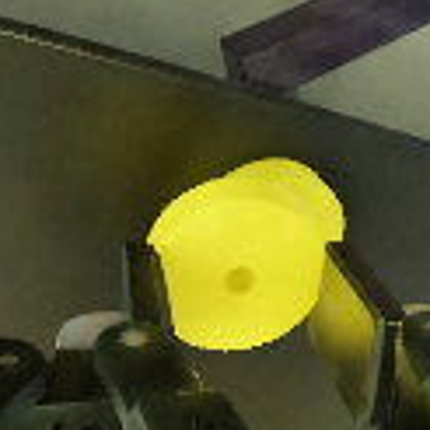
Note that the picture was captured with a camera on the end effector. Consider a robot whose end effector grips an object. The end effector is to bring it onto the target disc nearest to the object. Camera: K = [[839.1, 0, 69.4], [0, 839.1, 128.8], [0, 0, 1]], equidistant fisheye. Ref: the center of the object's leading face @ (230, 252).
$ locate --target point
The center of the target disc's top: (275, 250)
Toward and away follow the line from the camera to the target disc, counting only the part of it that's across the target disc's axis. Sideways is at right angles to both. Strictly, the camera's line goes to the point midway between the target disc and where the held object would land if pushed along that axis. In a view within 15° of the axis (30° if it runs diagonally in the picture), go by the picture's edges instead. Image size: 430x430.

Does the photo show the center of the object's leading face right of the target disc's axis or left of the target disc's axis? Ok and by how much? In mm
left, 8.2 mm
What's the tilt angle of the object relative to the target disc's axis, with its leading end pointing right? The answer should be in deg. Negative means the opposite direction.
8
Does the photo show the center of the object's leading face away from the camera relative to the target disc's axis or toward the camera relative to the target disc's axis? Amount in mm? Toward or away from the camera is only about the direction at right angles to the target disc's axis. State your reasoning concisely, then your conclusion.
Leading end at (230, 252), target disc at (275, 250)
Gap along the axis ≈ 6.9 mm
Pushed straight on, it lands at (218, 233)
Its miss has a component of 47.1 px toward the camera
Scale that way ≈ 3.26 px/mm
Offset = 47.1 / 3.26 = 14.4 mm
Answer: toward, 14.4 mm
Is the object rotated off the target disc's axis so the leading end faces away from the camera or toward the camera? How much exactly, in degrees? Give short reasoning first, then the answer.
If it were straight, the object would be seen about 44° from end-on
It's seen about 34° from end-on
Its tail end leans 44 - 34 = 10° toward the camera, so its leading end points away from the camera
Answer: away, 10°
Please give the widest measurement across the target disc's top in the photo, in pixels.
160 px
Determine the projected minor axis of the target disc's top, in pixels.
111 px
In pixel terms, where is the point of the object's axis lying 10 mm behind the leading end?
(239, 278)
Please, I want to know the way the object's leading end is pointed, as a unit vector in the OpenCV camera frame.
[-0.01, -0.41, 0.91]
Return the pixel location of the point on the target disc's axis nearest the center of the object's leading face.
(288, 268)
